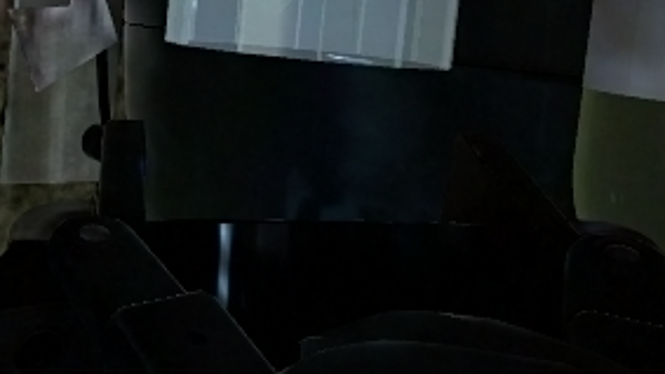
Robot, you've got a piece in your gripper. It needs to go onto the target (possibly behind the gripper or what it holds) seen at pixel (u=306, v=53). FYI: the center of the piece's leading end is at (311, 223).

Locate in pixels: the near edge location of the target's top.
(303, 59)

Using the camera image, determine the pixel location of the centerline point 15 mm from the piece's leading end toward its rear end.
(313, 319)

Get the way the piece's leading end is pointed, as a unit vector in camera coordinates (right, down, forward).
[0.02, -0.98, 0.18]

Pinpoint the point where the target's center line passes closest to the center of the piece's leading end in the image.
(290, 204)

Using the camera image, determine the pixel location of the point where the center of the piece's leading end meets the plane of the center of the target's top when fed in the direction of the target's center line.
(328, 58)

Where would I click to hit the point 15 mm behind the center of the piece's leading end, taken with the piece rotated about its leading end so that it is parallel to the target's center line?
(302, 314)

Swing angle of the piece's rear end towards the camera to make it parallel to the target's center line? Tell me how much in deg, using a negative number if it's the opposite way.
-13

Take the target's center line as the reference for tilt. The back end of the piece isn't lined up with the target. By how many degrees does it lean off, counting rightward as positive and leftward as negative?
+7°

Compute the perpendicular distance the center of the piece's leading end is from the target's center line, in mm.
14.1 mm
